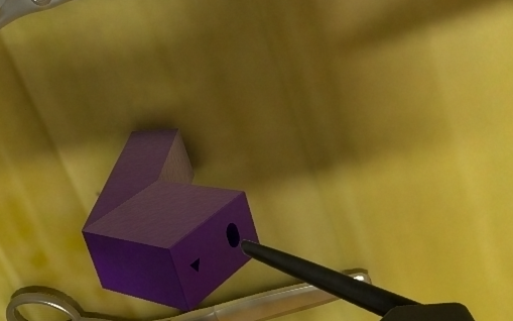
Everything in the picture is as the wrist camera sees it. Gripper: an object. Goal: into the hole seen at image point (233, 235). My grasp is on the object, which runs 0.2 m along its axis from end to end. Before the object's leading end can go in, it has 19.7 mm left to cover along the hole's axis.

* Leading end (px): [242, 246]
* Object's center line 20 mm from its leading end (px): [296, 267]
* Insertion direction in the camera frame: [-0.76, -0.04, 0.65]
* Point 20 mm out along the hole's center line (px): [287, 245]
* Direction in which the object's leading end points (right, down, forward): [-0.65, -0.14, 0.75]
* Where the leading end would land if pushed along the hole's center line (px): [187, 235]
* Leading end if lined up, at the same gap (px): [287, 244]
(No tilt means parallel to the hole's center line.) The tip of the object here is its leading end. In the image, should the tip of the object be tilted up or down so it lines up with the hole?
down
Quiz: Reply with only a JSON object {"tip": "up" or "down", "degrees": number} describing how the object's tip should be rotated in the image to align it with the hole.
{"tip": "down", "degrees": 7}
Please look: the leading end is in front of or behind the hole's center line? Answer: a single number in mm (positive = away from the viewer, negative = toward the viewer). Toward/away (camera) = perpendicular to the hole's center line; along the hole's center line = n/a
-17.6
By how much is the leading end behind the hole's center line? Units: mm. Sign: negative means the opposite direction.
-17.6
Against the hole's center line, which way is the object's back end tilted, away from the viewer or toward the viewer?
Toward
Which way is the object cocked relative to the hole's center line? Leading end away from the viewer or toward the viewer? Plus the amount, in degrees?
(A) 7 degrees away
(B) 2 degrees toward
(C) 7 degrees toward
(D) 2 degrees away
A
